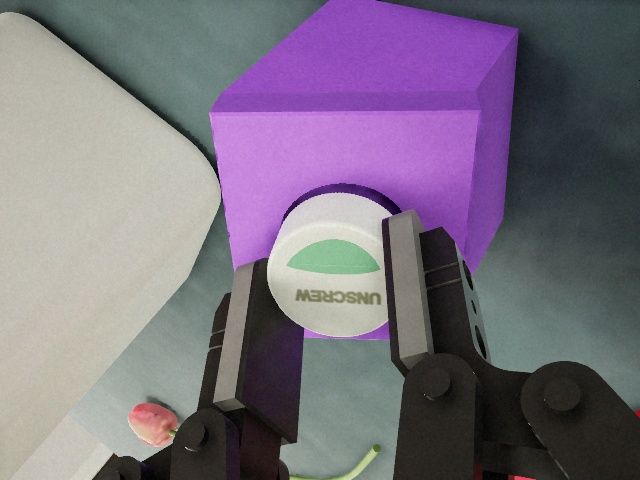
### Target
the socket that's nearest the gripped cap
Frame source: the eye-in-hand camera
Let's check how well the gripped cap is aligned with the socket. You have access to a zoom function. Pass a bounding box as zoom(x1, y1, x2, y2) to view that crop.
zoom(200, 150, 450, 400)
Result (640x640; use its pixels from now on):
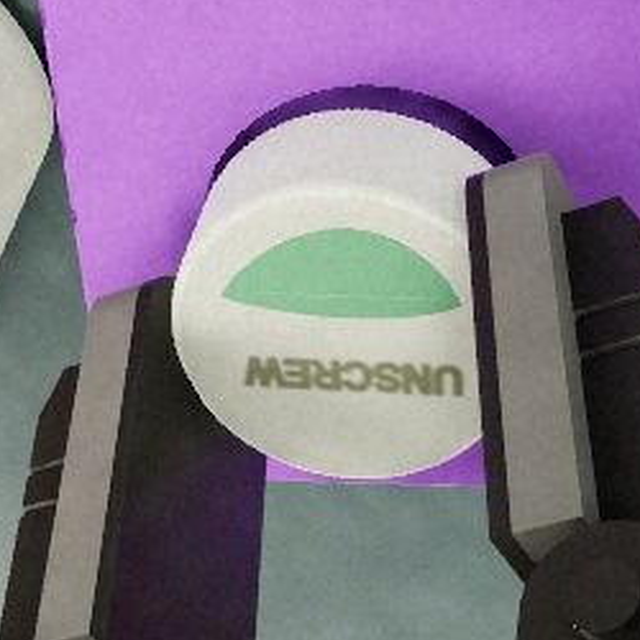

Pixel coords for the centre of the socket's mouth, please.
[370, 234]

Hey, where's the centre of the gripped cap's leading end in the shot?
[365, 259]

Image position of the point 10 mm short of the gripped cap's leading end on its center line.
[350, 318]

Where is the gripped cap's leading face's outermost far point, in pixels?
[350, 393]

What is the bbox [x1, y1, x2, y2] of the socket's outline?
[202, 85, 542, 366]

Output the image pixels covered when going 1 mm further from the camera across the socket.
8.6

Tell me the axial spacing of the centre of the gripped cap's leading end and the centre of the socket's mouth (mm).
4 mm

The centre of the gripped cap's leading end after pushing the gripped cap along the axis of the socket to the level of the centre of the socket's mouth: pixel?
[367, 235]

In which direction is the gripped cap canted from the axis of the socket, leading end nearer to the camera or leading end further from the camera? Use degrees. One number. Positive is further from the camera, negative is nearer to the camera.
3

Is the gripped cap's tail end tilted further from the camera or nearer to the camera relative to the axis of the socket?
Nearer

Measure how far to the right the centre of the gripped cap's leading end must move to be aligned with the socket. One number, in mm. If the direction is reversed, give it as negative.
0

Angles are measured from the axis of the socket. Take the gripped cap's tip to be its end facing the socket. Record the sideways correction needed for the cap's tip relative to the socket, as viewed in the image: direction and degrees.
Left, 5°

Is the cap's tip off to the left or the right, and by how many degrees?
The right, 5°

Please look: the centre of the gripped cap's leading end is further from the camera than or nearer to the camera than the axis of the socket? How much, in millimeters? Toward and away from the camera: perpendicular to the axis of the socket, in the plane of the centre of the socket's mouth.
0 mm

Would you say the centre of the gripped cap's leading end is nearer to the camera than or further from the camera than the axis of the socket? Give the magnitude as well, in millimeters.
0 mm
